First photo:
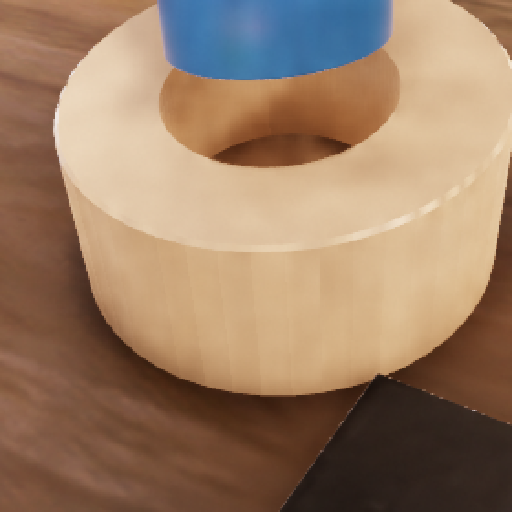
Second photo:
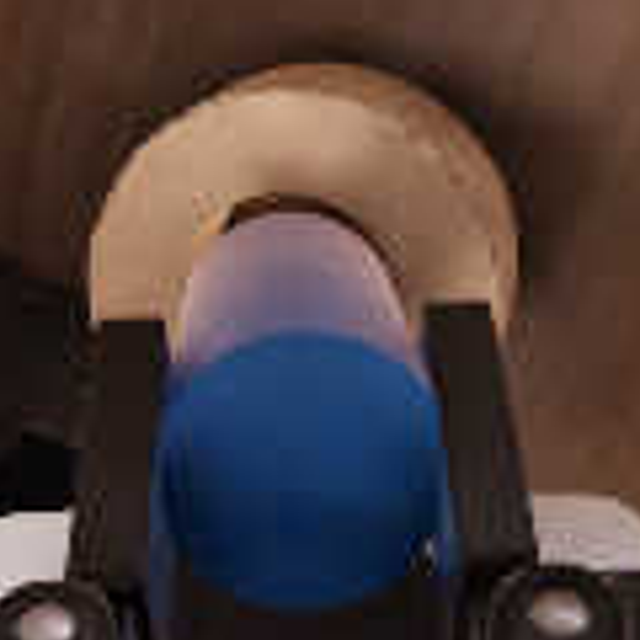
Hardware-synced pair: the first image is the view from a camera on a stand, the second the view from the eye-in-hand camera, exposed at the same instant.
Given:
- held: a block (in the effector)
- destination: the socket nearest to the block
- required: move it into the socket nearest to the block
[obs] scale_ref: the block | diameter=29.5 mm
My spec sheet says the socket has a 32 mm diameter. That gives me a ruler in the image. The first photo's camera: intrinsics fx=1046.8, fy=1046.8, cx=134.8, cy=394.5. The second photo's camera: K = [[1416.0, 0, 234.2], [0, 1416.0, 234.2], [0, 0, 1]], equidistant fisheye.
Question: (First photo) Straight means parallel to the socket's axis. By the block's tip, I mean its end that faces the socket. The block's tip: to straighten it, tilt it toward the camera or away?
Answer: Away, by 15°.
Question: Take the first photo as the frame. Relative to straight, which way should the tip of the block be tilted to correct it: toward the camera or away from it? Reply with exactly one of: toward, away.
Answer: away
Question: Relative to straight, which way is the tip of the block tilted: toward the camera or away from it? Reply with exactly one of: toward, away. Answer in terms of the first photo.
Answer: toward
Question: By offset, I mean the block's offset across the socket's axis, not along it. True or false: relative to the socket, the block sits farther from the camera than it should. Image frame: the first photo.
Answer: True
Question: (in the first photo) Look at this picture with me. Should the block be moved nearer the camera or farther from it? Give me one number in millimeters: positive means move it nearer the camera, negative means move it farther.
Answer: +2 mm
